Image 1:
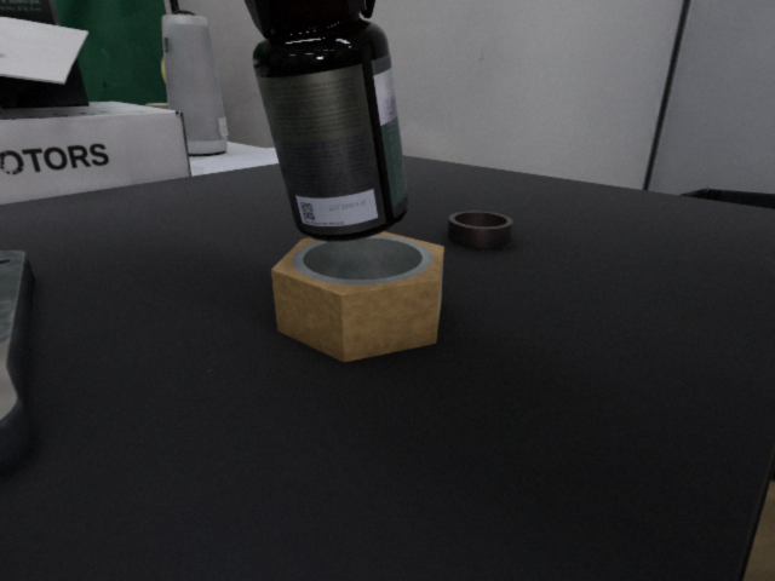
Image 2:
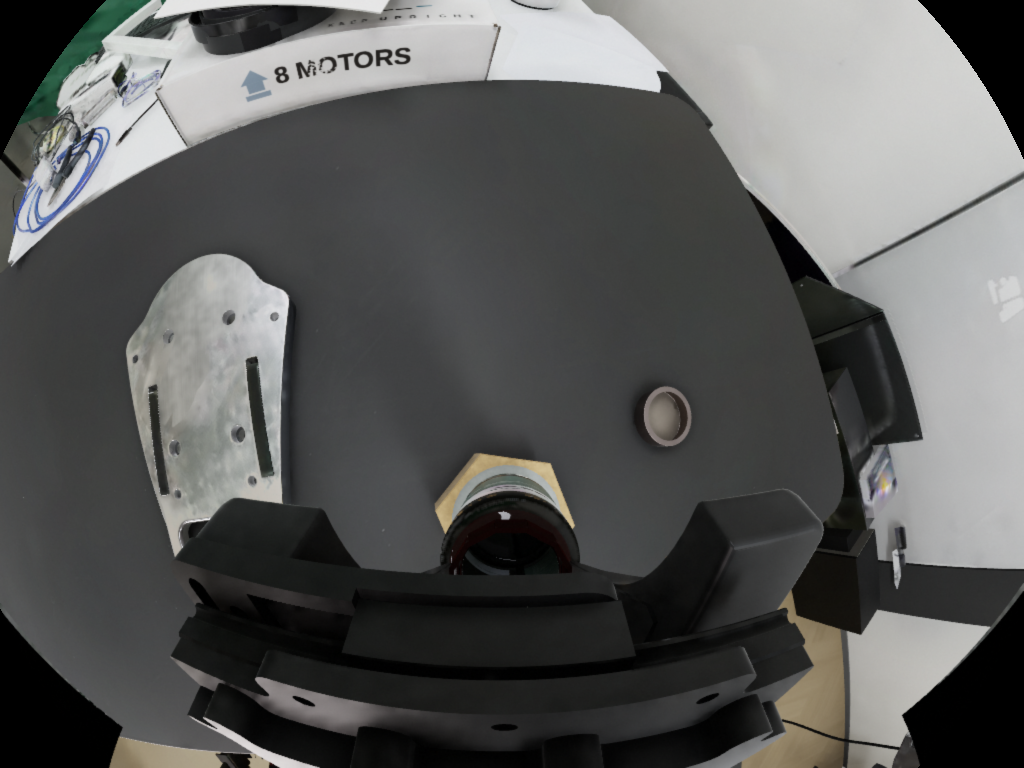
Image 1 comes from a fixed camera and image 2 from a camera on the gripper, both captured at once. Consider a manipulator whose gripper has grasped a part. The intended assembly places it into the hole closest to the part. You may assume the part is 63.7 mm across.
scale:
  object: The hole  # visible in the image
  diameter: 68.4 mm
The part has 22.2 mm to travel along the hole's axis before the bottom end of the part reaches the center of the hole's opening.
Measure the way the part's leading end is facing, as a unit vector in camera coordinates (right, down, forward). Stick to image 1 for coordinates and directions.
[0.14, 0.83, 0.54]
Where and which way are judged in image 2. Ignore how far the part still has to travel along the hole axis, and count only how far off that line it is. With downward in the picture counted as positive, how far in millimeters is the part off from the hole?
-3.6 mm
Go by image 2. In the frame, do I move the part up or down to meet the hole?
down
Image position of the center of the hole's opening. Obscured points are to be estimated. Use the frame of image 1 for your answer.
[362, 256]
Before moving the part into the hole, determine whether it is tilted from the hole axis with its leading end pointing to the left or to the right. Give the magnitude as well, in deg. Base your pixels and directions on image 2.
11.2 degrees right
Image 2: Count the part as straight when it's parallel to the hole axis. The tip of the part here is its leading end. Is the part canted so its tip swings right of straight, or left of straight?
Right
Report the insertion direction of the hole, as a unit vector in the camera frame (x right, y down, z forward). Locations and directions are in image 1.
[0.00, 0.91, 0.42]
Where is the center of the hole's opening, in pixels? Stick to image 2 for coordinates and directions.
[507, 519]
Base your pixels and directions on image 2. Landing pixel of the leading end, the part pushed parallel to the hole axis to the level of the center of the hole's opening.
[502, 515]
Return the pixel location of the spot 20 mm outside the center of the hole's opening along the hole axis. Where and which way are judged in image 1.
[362, 222]
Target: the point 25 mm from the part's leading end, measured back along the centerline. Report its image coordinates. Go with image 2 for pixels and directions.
[509, 529]
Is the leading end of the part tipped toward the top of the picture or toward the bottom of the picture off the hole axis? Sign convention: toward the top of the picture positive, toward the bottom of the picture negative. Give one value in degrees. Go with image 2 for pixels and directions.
3.5
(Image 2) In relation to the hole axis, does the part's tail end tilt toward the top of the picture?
no
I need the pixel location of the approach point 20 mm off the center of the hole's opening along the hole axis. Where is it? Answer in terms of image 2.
[513, 524]
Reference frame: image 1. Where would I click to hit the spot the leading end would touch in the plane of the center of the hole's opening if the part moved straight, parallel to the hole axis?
[354, 255]
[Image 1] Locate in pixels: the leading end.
[353, 218]
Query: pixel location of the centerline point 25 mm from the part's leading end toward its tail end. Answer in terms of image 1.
[345, 175]
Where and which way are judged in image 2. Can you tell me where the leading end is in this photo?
[508, 520]
